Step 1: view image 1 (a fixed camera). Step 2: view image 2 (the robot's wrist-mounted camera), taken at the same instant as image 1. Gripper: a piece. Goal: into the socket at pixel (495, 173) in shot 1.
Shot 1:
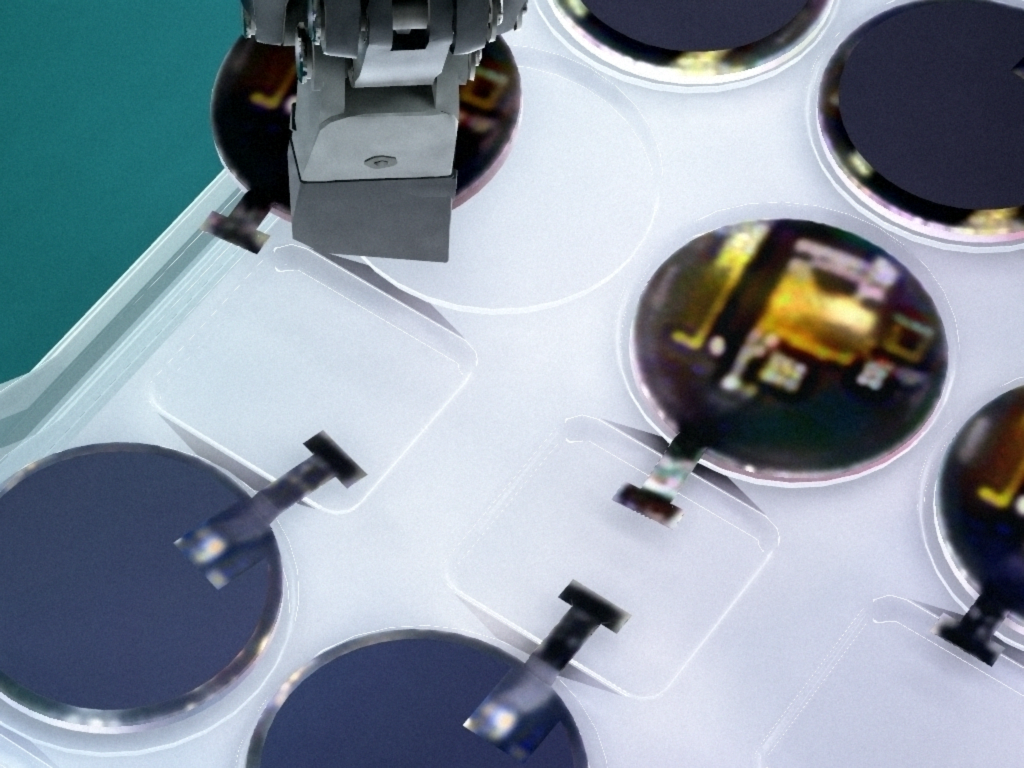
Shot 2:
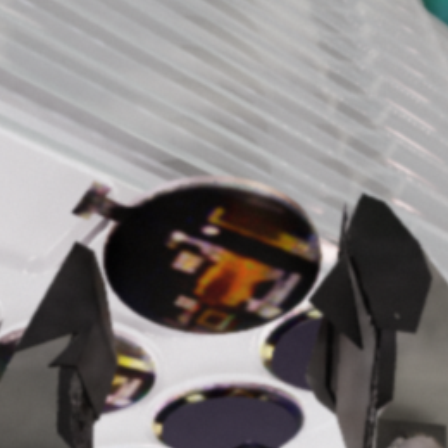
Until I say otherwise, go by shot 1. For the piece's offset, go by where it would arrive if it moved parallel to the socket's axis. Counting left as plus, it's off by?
19.1 mm

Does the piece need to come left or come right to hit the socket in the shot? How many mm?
Right, 19.1 mm

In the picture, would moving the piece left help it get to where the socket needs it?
No

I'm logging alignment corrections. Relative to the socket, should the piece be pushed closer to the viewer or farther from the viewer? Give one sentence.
It should be pushed closer to the viewer.

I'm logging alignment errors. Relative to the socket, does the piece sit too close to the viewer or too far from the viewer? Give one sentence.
It sits too far from the viewer.

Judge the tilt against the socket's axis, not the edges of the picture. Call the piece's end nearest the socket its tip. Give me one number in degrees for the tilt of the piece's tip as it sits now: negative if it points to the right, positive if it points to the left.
-5°

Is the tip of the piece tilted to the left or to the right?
The tip is tilted to the right.
